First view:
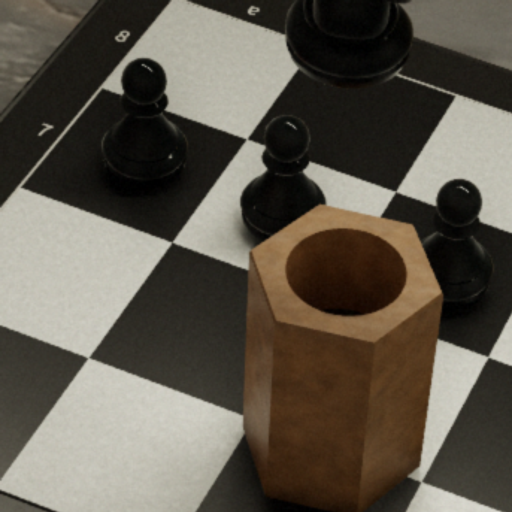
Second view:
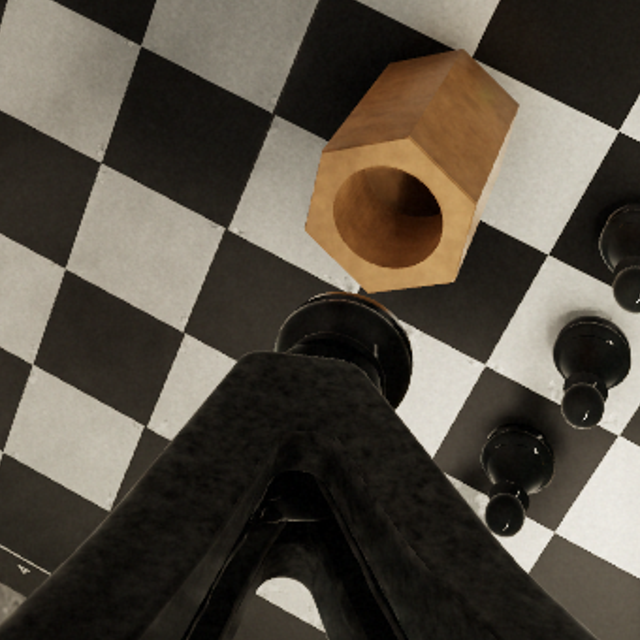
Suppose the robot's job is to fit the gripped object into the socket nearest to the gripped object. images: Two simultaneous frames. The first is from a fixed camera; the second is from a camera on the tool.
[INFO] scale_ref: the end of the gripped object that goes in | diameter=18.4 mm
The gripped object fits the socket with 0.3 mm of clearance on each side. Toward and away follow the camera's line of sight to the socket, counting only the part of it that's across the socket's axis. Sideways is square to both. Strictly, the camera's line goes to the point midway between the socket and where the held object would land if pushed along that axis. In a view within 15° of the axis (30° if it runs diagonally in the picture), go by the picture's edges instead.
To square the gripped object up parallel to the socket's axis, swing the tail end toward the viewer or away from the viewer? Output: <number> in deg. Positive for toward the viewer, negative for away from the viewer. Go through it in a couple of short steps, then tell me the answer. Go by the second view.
If it were straight, the gripped object would be seen about 38° from end-on
It's seen about 38° from end-on
Its tail end leans 38 - 38 = 0°
Final answer: 0
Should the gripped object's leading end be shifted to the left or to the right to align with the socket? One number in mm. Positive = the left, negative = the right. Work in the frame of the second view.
4.3
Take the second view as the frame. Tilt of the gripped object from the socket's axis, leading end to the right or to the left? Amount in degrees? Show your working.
Leading end at [351, 345]
30 mm back along its center line: [274, 500]
If it were straight, that would be at [271, 497]
The difference has a component of 3.5 px to the right
At about 9.12 px/mm, that's 3.5 / 9.12 = 0.4 mm
Its tail end leans asin(0.4 / 30) = 1° that way, so its leading end points to the left
Final answer: 1° left
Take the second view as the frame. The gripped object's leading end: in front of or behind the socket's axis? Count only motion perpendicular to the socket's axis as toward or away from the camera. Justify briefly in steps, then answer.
The second view: leading end at [351, 345], socket at [387, 218]
The first view: leading end at [347, 51], socket at [346, 271]
Let g be the gap along the axis, d the offset away from the second view's camera, and s the offset to the right in the second view
s ≈ 4.3 mm
In the second view it looks 17.1 mm out along the axis: 0.53 g + 0.85 d - 0.02 s = 17.1
In the first view it looks 31.9 mm out along the axis: 0.69 g - 0.27 d + 0.67 s = 31.9
Solving: g = 40.2 mm, d = -4.8 mm
Final answer: In front
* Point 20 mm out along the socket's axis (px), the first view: [354, 180]
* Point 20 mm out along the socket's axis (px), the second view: [352, 278]
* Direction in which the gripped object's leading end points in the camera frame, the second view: [0.26, -0.35, 0.90]
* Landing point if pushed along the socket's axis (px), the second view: [421, 210]
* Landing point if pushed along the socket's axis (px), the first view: [332, 243]
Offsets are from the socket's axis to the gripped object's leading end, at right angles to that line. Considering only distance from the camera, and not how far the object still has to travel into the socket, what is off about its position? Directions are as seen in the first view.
It is too far from the camera
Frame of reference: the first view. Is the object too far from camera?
Yes
